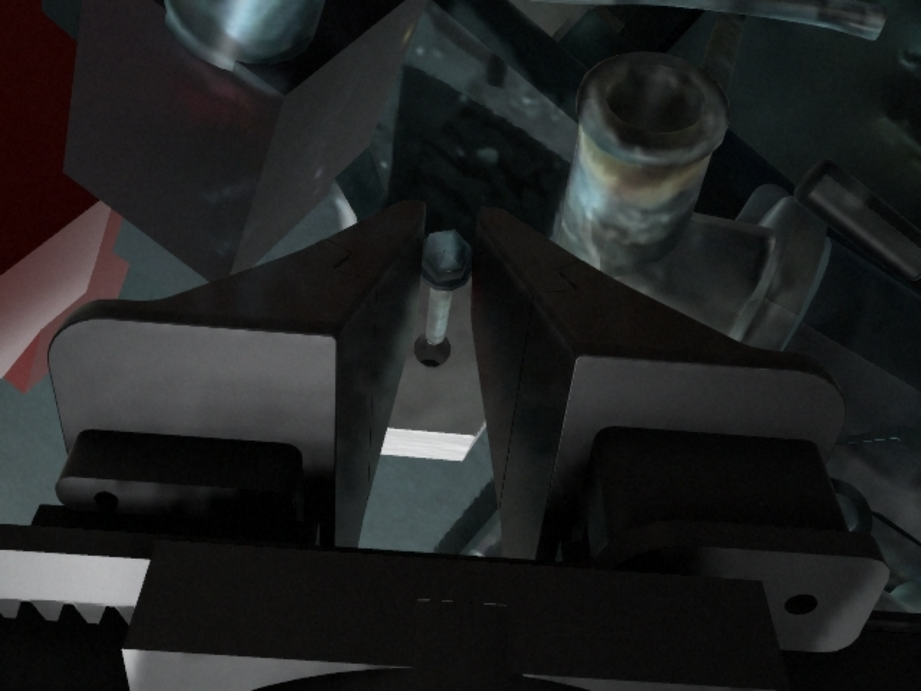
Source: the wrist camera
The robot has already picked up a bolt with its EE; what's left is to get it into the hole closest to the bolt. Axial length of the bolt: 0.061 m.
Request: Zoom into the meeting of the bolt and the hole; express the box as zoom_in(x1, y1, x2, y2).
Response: zoom_in(370, 230, 520, 380)
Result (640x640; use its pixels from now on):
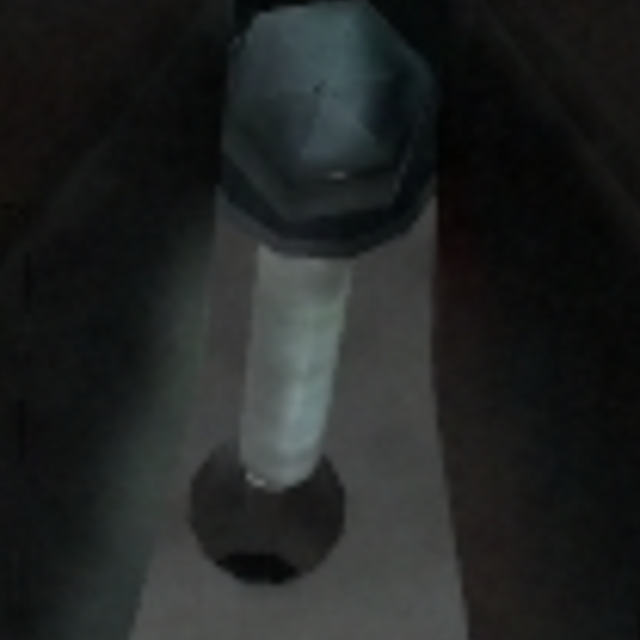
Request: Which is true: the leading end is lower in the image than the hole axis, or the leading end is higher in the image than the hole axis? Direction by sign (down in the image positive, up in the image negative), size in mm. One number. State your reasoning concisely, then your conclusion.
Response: Leading end at (279, 450), hole at (266, 507)
Gap along the axis ≈ 6.6 mm
Pushed straight in, it lands at (275, 478)
Its miss has a component of 29.1 px up in the image
Scale that way ≈ 17.98 px/mm
Offset = 29.1 / 17.98 = 1.6 mm
So: -1.6
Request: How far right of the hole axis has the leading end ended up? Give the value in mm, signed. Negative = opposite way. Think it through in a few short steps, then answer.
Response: Leading end at (279, 450), hole at (266, 507)
Gap along the axis ≈ 6.6 mm
Pushed straight in, it lands at (275, 478)
Its miss has a component of 8.9 px right
Scale that way ≈ 18.43 px/mm
Offset = 8.9 / 18.43 = 0.5 mm
So: 0.5
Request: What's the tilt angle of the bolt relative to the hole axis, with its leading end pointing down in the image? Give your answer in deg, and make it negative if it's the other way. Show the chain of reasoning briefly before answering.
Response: Leading end at (279, 450)
50 mm back along its center line: (317, 167)
If it were straight, that would be at (318, 176)
The difference has a component of 8.4 px up in the image
At about 23.0 px/mm, that's 8.4 / 23.0 = 0.4 mm
Its tail end leans asin(0.4 / 50) = 0° that way
So: 0
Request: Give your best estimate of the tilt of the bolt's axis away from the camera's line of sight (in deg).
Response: 14°
